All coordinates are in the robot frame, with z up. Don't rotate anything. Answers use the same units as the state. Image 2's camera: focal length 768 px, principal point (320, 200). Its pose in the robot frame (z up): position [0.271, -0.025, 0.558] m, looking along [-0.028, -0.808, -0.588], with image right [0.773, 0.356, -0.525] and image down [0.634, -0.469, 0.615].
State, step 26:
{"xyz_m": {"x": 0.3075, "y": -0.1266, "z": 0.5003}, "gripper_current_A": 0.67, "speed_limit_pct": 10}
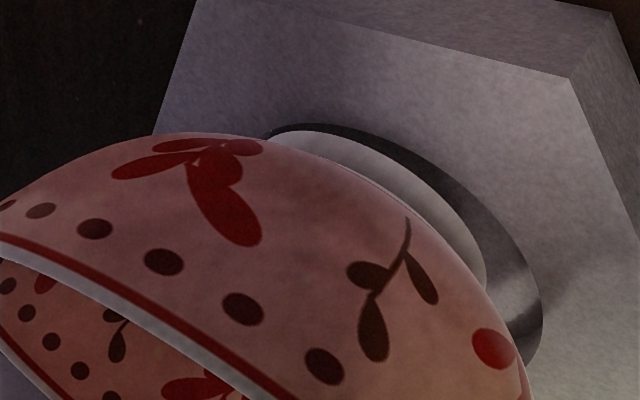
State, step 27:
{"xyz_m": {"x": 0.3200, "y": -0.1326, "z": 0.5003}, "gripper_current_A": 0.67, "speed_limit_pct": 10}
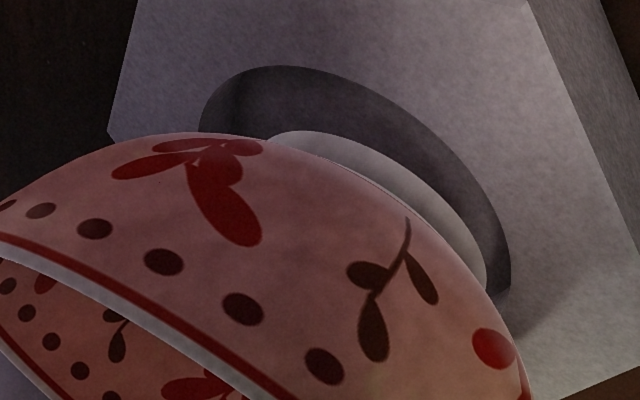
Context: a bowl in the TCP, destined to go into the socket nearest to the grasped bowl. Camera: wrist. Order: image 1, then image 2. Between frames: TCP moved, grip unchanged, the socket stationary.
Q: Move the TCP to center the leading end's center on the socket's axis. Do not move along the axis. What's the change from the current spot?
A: {"x": -0.0049, "y": -0.0087, "z": 0.0000}
